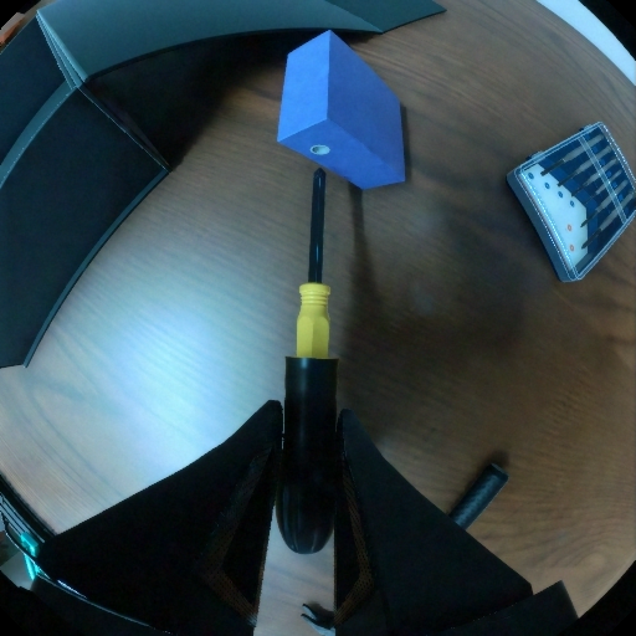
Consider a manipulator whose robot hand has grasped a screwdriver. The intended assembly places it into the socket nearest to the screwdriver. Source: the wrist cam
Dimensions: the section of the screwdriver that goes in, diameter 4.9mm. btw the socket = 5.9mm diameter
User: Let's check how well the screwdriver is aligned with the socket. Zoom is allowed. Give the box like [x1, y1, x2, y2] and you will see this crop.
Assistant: [240, 100, 370, 230]
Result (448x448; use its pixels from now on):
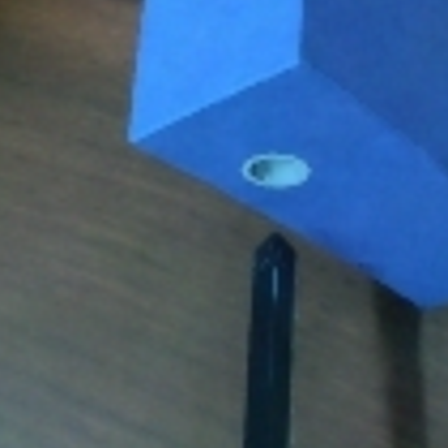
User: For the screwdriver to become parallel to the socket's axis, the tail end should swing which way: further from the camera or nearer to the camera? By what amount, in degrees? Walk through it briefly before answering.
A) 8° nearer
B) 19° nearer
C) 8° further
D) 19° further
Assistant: If it were straight, the screwdriver would be seen about 63° from end-on
It's seen about 55° from end-on
Its tail end leans 63 - 55 = 8° nearer to the camera, so its leading end points further from the camera
Answer: C
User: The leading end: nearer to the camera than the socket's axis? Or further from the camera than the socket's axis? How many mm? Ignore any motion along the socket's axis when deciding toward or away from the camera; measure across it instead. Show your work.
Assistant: Leading end at (275, 234), socket at (275, 171)
Gap along the axis ≈ 4.9 mm
Pushed straight in, it lands at (277, 197)
Its miss has a component of 26.4 px further from the camera
Scale that way ≈ 4.31 px/mm
Offset = 26.4 / 4.31 = 6.1 mm
Answer: 6.1 mm further
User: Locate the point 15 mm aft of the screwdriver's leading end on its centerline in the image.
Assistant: (271, 349)
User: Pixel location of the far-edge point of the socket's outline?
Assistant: (275, 184)
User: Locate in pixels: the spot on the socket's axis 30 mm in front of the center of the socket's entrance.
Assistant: (265, 428)
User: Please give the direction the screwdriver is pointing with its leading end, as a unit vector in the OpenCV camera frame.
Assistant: [0.04, -0.99, 0.10]
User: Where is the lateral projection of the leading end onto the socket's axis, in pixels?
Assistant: (274, 209)
